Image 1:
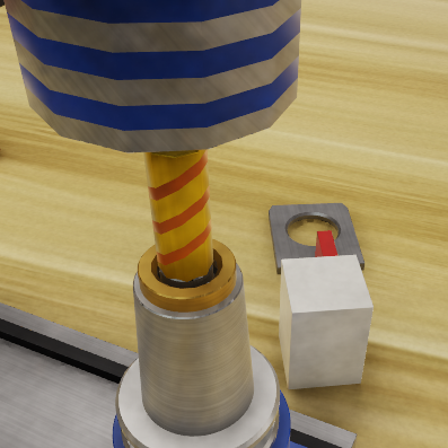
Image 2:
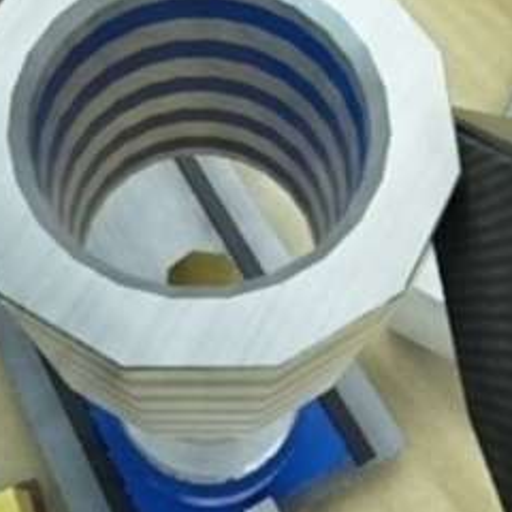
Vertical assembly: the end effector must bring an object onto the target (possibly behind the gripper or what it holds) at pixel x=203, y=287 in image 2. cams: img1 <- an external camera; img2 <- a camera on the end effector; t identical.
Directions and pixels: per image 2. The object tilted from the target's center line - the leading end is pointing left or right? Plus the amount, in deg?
1 degree left

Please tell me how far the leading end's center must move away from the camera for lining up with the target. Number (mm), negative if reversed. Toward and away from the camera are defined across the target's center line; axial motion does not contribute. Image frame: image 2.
-0.3

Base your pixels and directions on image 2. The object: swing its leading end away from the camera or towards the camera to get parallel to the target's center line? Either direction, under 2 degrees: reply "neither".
neither
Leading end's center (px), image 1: (166, 87)
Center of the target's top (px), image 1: (174, 140)
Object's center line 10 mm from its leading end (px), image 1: (161, 33)
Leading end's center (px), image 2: (199, 263)
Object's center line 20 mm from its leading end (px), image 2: (198, 210)
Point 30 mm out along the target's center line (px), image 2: (201, 217)
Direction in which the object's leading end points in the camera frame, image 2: [0.03, 0.43, 0.90]
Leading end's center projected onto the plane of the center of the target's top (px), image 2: (200, 285)
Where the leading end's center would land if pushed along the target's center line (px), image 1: (171, 140)

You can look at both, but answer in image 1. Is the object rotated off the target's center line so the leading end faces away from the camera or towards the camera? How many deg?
1 degree towards
